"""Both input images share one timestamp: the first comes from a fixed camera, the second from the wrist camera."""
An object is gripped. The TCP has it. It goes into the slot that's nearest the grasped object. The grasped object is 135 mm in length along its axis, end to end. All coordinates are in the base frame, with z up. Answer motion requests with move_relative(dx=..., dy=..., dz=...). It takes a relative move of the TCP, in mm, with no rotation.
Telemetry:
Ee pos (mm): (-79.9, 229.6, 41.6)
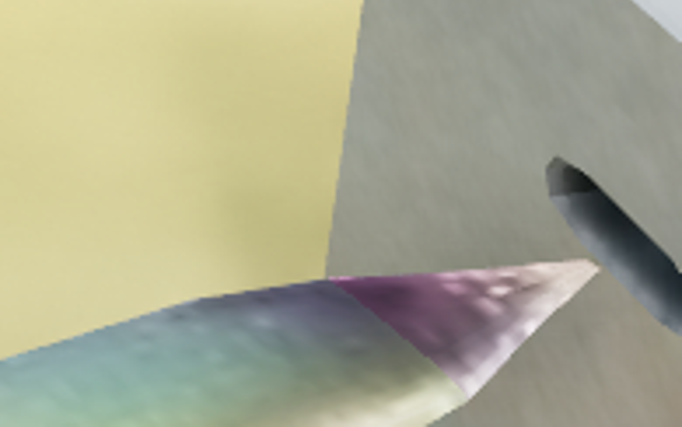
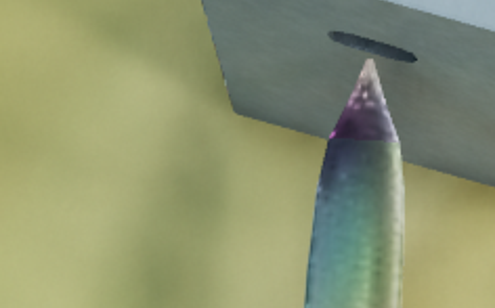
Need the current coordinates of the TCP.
(-79.9, 229.6, 41.6)
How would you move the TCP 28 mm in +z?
move_relative(dx=0.0, dy=0.0, dz=28.0)
